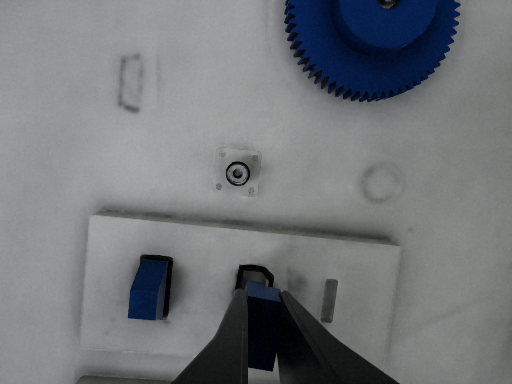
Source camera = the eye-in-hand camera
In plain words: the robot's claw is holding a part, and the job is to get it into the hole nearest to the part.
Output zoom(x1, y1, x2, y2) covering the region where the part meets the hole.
zoom(180, 240, 320, 380)
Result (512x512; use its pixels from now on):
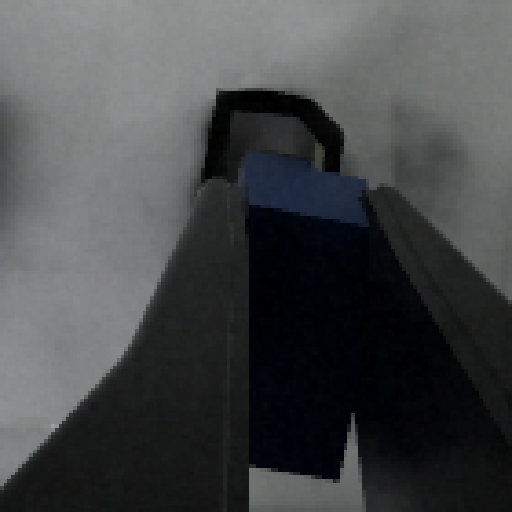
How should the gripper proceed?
Tilt the part's back end 4 degrees to the far side, pivoting on its leading end. Twist it 5 degrees counterclockwise, as seen from its back end. Move the part 1.9 mm to the near side. Then slide it straight in.
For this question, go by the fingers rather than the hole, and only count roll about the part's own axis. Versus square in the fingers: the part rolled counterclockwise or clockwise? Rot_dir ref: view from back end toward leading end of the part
clockwise
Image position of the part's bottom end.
(274, 241)
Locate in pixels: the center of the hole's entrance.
(270, 203)
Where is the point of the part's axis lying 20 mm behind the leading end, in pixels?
(289, 320)
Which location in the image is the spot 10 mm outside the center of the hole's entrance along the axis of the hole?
(278, 242)
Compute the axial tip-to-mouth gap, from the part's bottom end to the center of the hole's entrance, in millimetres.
5.2 mm
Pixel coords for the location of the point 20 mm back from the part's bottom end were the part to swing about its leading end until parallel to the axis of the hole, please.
(292, 337)
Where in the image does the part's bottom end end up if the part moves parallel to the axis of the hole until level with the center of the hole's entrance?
(270, 221)
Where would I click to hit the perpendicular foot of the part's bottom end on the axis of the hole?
(274, 222)
